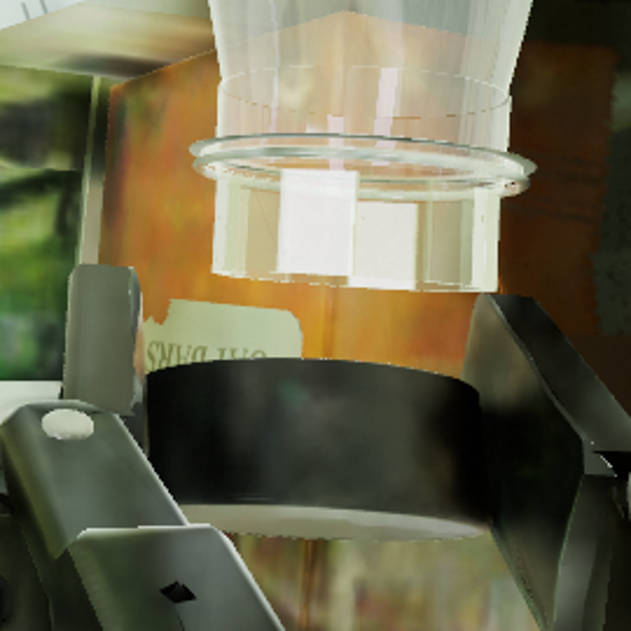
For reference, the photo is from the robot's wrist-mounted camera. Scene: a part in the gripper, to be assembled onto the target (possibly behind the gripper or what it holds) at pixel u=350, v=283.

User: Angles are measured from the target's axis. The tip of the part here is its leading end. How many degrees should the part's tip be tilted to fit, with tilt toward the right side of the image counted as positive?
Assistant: 4°
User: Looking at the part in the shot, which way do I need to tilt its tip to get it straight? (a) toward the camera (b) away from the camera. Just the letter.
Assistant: a
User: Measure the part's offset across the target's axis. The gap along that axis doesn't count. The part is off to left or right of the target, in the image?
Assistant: Left
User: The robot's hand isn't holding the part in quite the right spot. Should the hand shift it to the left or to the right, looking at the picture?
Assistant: It should shift it to the right.
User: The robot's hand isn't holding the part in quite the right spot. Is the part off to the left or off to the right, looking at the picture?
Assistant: It's off to the left.
